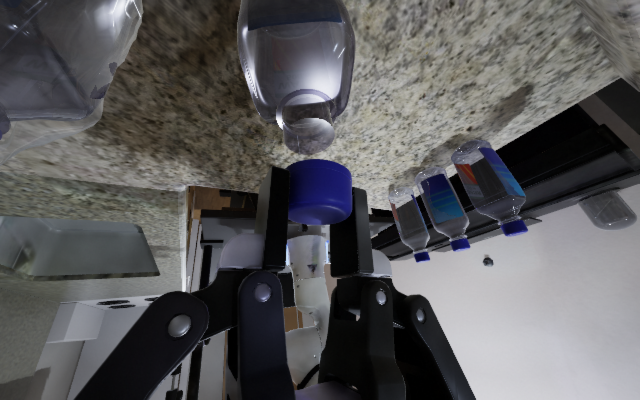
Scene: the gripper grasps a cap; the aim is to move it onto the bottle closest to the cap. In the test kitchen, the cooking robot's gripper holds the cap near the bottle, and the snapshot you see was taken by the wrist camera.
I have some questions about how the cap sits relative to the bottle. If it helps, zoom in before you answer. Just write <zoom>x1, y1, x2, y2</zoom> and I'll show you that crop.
<zoom>240, 80, 390, 230</zoom>
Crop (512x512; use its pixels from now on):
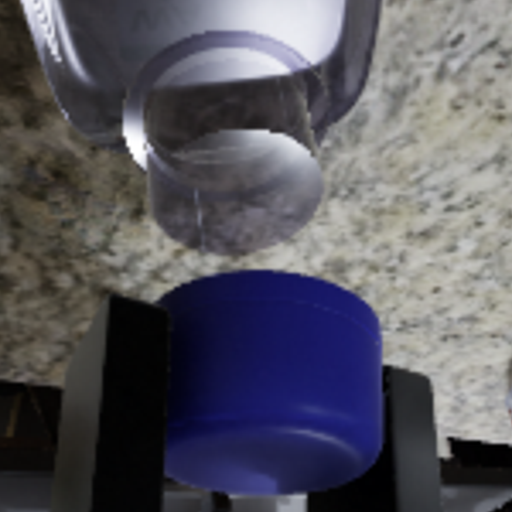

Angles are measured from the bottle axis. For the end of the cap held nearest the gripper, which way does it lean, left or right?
left

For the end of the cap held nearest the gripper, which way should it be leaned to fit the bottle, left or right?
right

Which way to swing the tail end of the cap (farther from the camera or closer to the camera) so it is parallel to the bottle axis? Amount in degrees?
Closer, 4°

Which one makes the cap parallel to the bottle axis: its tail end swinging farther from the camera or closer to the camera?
Closer
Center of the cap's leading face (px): (262, 333)
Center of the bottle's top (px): (237, 198)
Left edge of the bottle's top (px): (150, 211)
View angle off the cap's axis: 61°
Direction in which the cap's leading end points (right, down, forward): [0.02, -0.92, 0.39]
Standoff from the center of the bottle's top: 0.024 m
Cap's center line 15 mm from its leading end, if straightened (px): (278, 436)
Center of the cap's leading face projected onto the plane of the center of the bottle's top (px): (241, 197)
